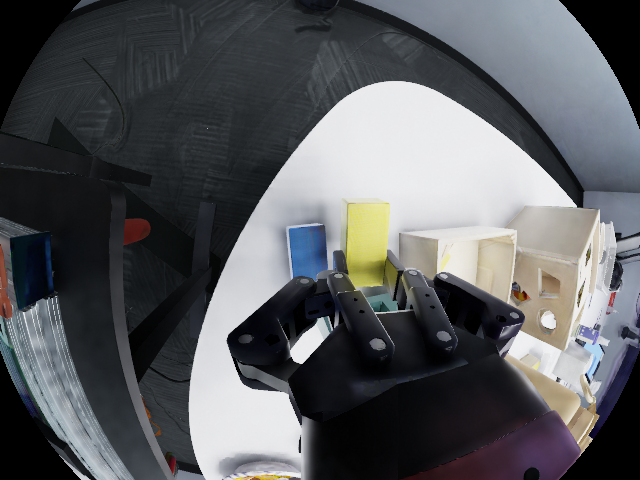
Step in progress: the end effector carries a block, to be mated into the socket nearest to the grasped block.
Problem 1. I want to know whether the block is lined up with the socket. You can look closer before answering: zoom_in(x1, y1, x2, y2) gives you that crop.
zoom_in(290, 190, 500, 400)
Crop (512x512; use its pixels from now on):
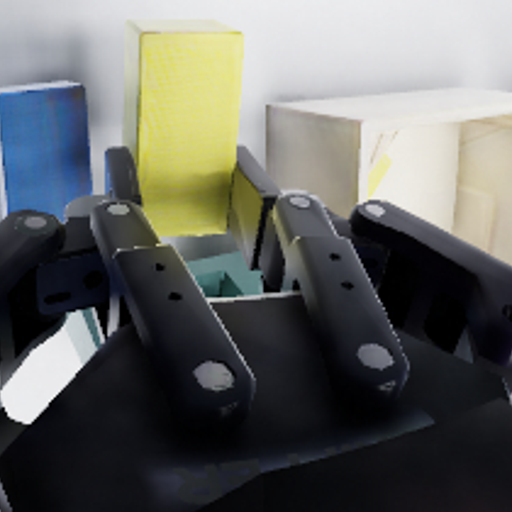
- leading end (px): (171, 216)
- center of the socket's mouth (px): (202, 302)
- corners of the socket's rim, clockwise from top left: (145, 285), (224, 269), (263, 318), (177, 340)
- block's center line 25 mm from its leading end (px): (175, 140)
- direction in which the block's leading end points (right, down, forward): [0.01, 0.96, 0.30]
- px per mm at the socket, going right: 3.0
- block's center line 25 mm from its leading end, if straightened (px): (175, 142)
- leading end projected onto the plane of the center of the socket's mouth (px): (165, 293)

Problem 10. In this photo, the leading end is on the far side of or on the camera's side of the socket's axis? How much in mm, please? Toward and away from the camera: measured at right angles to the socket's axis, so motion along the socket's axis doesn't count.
3.0 mm to the far side

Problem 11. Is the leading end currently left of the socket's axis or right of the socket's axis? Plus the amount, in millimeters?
12.7 mm left

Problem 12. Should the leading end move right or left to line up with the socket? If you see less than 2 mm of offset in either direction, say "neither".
right

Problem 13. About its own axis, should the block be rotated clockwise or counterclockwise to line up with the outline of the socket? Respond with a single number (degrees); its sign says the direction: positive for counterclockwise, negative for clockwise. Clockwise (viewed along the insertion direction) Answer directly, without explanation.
+10.4

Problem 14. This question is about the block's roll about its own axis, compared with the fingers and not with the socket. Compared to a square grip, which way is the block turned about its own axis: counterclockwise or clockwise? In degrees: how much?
2.4° counterclockwise

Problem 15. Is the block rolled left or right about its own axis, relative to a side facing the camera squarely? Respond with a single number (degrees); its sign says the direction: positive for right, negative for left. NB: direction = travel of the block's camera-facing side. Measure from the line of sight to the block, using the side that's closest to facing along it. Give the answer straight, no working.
+13.6

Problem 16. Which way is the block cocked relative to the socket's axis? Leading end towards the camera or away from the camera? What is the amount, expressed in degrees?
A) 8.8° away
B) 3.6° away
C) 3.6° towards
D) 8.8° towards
C

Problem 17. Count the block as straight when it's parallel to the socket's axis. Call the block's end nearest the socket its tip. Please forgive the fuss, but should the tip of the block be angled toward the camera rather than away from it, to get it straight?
No
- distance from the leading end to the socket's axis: 13.1 mm
